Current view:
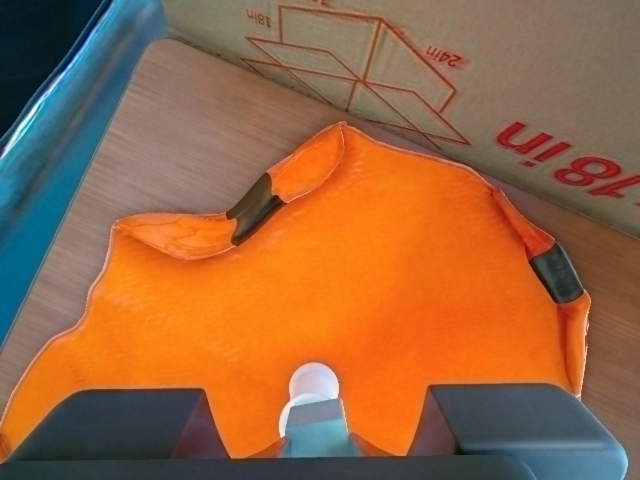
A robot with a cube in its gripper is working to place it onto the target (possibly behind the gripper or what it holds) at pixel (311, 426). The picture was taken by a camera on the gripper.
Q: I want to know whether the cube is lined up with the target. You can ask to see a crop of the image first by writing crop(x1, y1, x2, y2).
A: crop(240, 340, 380, 480)
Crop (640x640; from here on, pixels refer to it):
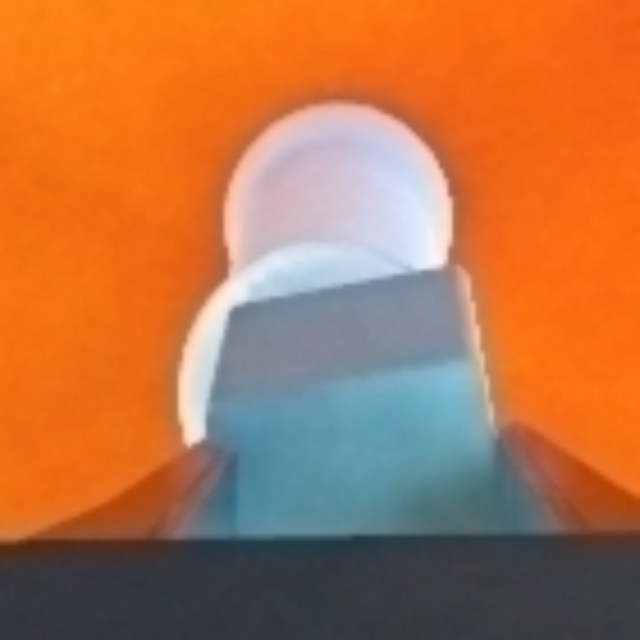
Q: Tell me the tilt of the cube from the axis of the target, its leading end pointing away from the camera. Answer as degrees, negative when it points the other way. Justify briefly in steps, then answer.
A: Leading end at [365, 400]
20 mm back along its center line: [364, 508]
If it were straight, that would be at [364, 513]
The difference has a component of 5.1 px nearer to the camera
At about 12.22 px/mm, that's 5.1 / 12.22 = 0.4 mm
Its tail end leans asin(0.4 / 20) = 1° that way, so its leading end points further from the camera
=> 1
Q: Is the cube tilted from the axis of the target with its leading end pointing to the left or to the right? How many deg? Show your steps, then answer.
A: Leading end at [365, 400]
20 mm back along its center line: [364, 508]
If it were straight, that would be at [364, 513]
The difference has a component of 0.2 px to the left
At about 11.72 px/mm, that's 0.2 / 11.72 = 0.0 mm
Its tail end leans asin(0.0 / 20) = 0° that way
=> 0°
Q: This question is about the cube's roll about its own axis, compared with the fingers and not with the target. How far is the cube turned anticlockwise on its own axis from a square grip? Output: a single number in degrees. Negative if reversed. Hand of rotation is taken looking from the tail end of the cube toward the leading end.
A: 9
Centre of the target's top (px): [325, 397]
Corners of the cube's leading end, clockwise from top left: [225, 301], [464, 257], [507, 501], [265, 546]
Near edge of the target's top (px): [331, 243]
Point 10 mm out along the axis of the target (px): [322, 449]
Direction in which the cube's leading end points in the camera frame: [0.00, 0.09, 1.00]
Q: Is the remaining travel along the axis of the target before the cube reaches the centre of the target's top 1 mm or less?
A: Yes
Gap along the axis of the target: 0.5 mm
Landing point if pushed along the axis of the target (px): [365, 398]
